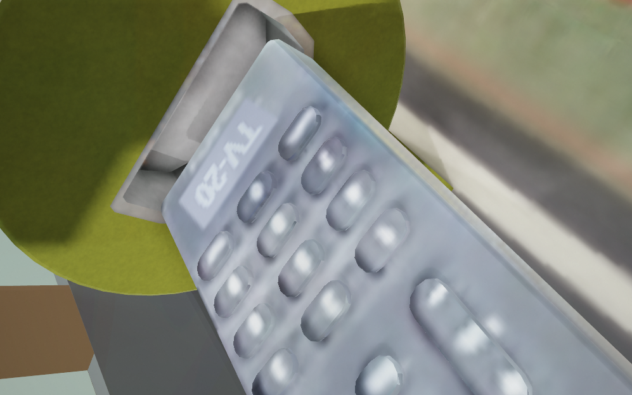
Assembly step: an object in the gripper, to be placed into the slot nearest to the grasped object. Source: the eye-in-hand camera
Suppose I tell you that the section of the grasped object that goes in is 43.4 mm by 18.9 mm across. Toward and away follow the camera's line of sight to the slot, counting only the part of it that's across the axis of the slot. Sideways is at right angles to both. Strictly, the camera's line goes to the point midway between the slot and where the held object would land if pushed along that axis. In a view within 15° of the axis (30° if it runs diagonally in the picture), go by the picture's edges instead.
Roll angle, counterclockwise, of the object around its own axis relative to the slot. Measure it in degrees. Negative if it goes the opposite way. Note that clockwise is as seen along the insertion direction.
0

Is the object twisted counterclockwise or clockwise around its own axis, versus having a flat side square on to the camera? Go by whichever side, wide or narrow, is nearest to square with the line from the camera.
counterclockwise

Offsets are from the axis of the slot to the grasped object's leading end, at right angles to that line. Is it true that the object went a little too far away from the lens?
Yes

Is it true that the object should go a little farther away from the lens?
No
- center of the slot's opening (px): (222, 123)
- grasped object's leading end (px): (248, 140)
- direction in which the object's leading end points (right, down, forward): [-0.44, -0.59, 0.67]
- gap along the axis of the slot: 7 mm
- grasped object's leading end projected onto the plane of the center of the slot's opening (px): (233, 124)
